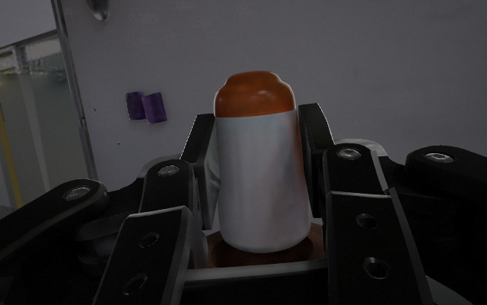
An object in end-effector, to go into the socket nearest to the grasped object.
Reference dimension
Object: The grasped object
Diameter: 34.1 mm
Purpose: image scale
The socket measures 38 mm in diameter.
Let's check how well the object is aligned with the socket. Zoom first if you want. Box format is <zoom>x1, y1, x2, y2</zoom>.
<zoom>120, 20, 400, 300</zoom>
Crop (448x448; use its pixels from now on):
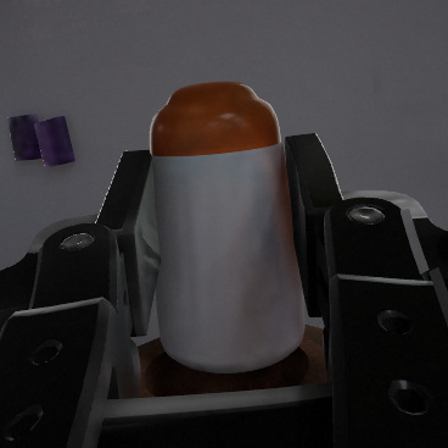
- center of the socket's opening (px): (225, 365)
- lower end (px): (233, 343)
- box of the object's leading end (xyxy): [166, 316, 301, 377]
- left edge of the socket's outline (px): (143, 374)
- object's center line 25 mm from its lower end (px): (223, 241)
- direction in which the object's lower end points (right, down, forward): [0.10, 0.97, 0.21]
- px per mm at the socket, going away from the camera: 1.9
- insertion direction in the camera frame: [0.11, 0.98, 0.16]
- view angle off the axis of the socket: 65°
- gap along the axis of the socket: 3.3 mm
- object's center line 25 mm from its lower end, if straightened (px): (221, 240)
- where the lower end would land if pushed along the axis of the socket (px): (234, 356)
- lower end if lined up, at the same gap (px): (224, 352)
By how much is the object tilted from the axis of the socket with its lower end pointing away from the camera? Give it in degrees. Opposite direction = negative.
3
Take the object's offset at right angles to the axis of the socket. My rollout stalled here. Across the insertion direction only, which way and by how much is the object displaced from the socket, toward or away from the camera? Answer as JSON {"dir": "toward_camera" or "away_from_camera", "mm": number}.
{"dir": "away_from_camera", "mm": 4.6}
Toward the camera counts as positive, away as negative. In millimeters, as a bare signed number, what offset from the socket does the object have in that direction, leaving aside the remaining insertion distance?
-4.6
